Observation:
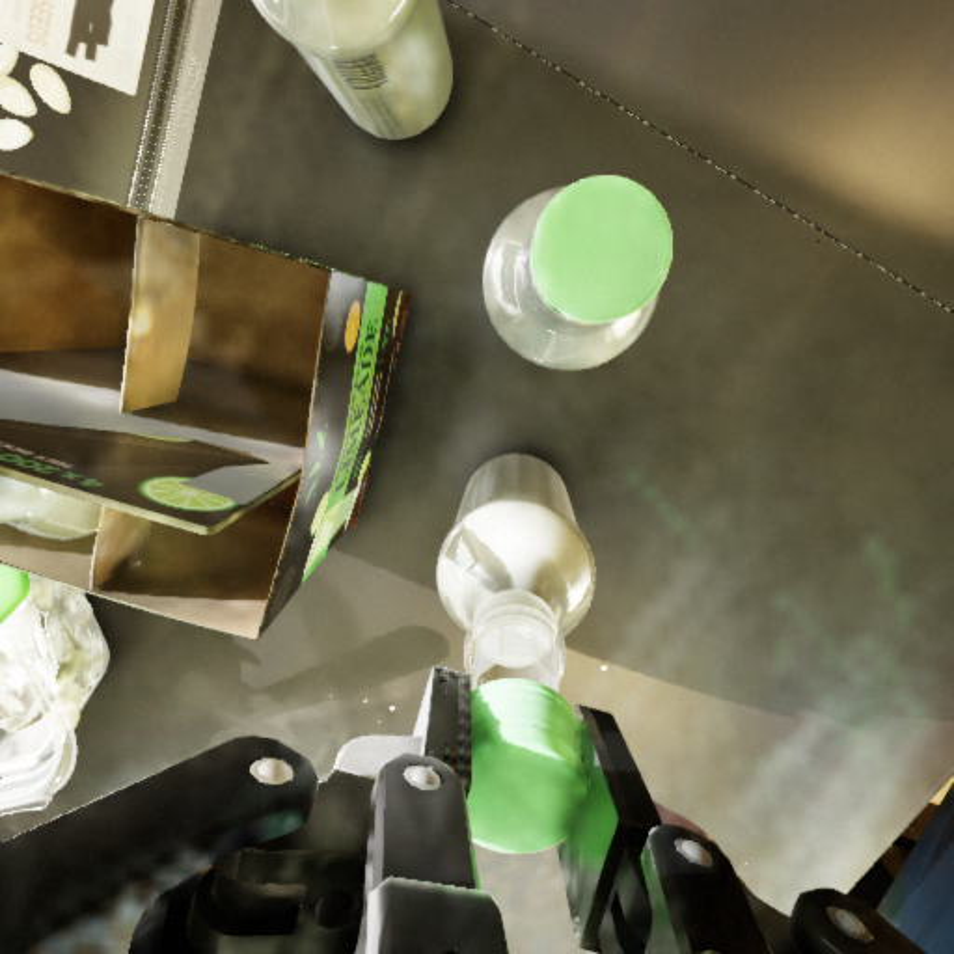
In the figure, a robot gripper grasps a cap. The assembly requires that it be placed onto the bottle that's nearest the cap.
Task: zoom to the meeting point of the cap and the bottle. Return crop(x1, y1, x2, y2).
crop(390, 600, 640, 850)
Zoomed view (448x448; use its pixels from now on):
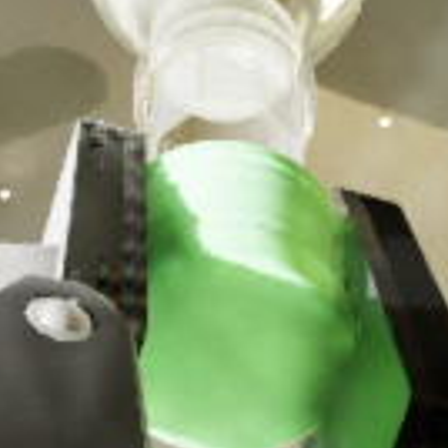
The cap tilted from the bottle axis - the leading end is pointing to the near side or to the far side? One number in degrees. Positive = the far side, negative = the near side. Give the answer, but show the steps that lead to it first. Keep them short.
Leading end at [224, 234]
10 mm back along its center line: [224, 303]
If it were straight, that would be at [224, 294]
The difference has a component of 9.5 px to the far side
At about 8.59 px/mm, that's 9.5 / 8.59 = 1.1 mm
Its rear end leans asin(1.1 / 10) = 6° that way, so its leading end points to the near side
Final answer: -6
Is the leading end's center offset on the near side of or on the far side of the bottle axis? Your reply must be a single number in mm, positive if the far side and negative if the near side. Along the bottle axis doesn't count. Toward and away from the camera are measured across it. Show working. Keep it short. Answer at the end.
Leading end at [224, 234], bottle at [223, 169]
Gap along the axis ≈ 12.6 mm
Pushed straight on, it lands at [225, 170]
Its miss has a component of 0.7 px to the far side
Scale that way ≈ 7.44 px/mm
Offset = 0.7 / 7.44 = 0.1 mm
Final answer: 0.1
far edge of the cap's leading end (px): [223, 323]
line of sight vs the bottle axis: 32°
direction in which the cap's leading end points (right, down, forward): [0.05, -0.33, 0.94]
